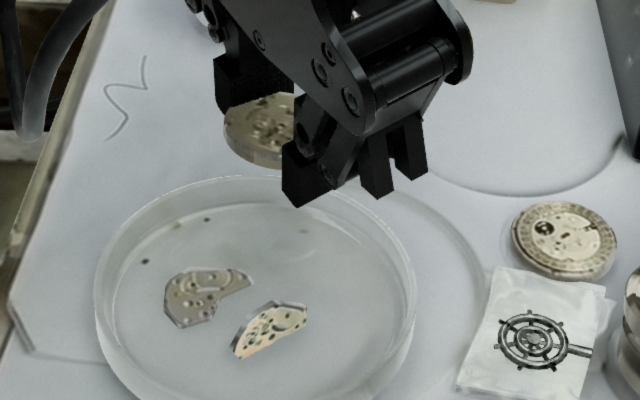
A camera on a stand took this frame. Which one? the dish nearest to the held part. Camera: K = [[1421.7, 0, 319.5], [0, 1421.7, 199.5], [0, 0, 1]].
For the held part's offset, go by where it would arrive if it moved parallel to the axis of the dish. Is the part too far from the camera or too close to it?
Too far from the camera, by 24.9 mm.

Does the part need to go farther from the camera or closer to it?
Closer to the camera, by 24.9 mm.

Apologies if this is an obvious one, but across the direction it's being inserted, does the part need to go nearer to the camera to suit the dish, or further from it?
nearer

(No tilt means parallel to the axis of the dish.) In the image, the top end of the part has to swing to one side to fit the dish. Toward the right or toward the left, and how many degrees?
Toward the left, 5°

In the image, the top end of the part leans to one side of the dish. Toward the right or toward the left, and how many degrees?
Toward the right, 5°

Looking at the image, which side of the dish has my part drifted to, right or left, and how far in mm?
Right, 4.2 mm

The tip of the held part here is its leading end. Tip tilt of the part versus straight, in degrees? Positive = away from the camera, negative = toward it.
-3°

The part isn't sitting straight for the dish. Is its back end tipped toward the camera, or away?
Away
